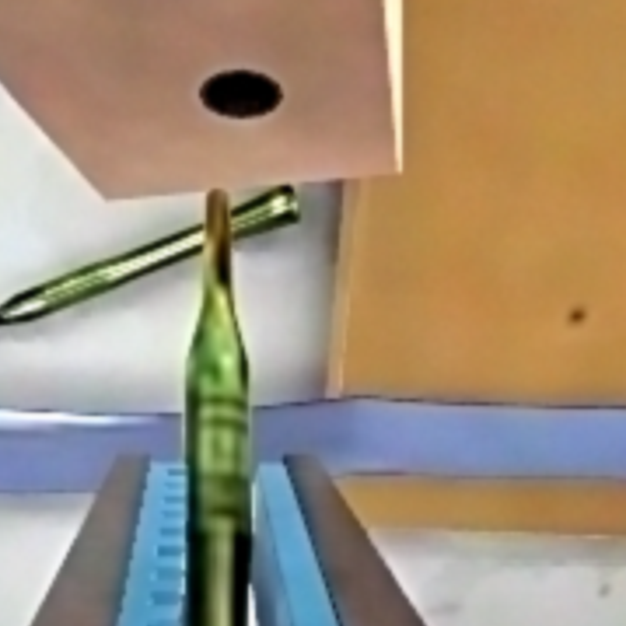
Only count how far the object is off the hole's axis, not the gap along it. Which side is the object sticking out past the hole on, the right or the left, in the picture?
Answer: left

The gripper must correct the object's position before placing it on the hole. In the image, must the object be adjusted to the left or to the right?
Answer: To the right

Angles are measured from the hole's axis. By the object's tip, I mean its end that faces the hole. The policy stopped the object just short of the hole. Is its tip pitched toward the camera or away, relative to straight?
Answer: Its tip is pitched away from the camera.
